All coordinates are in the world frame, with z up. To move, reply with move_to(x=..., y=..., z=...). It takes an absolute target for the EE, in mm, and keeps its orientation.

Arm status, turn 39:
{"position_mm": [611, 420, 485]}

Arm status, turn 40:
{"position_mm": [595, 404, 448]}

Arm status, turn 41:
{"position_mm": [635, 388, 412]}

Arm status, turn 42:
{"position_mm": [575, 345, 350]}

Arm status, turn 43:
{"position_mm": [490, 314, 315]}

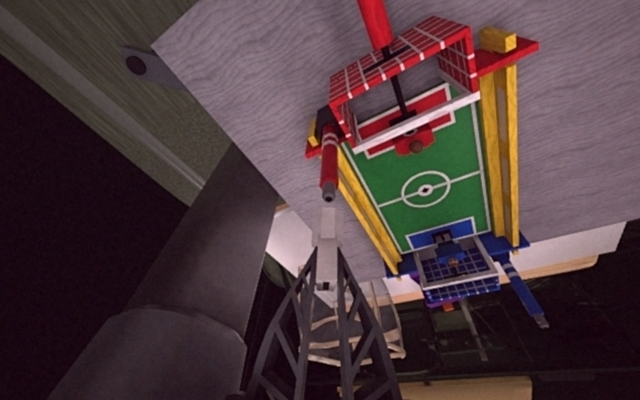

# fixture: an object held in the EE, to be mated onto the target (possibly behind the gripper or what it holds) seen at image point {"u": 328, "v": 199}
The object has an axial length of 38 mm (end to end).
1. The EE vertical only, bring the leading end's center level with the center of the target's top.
move_to(x=490, y=314, z=298)

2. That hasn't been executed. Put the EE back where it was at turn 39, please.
move_to(x=611, y=420, z=485)
